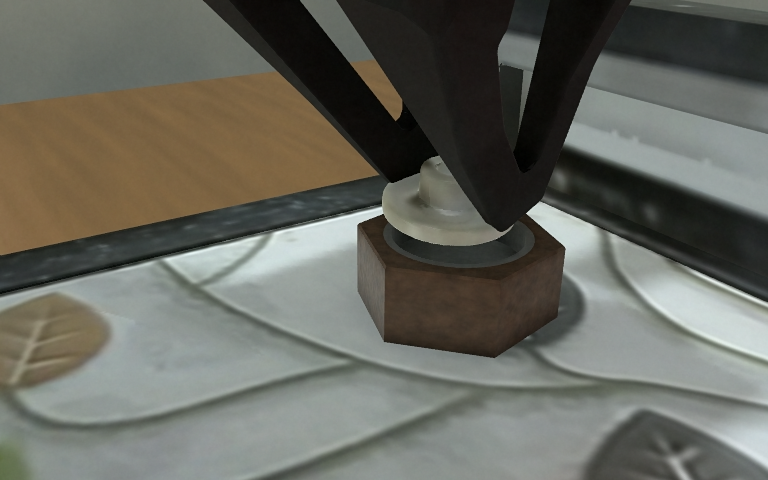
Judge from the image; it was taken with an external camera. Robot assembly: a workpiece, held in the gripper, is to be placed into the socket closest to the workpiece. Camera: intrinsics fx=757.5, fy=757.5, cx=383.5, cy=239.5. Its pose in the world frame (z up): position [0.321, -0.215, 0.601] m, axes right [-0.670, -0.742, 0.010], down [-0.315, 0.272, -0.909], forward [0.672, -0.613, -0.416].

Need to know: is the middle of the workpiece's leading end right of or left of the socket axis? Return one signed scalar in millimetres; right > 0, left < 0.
-2.5
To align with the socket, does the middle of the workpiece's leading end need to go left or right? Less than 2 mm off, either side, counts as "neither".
right
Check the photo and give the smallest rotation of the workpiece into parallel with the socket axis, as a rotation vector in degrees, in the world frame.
[4, 7, 0]
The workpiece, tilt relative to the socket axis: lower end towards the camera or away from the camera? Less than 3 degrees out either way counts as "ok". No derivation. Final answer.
away
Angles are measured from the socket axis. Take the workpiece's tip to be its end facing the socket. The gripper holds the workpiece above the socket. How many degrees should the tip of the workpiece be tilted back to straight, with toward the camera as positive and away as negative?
+7°
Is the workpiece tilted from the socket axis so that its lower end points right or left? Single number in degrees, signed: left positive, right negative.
3
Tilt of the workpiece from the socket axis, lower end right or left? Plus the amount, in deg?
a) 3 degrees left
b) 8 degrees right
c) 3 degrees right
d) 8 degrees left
a
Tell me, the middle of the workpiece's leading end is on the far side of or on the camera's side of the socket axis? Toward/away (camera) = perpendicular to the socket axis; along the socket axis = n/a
camera's side
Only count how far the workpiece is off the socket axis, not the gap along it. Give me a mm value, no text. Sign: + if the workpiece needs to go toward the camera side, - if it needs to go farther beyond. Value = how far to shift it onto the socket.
-3.8
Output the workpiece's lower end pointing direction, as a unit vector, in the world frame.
[0.12, -0.06, -0.99]
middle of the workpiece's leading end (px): (448, 212)
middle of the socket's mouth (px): (458, 234)
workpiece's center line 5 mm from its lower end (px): (450, 193)
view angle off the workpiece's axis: 60 degrees
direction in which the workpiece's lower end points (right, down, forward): [-0.04, 0.85, 0.53]
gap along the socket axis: 6.8 mm
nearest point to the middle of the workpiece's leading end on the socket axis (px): (459, 206)
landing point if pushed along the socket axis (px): (447, 240)
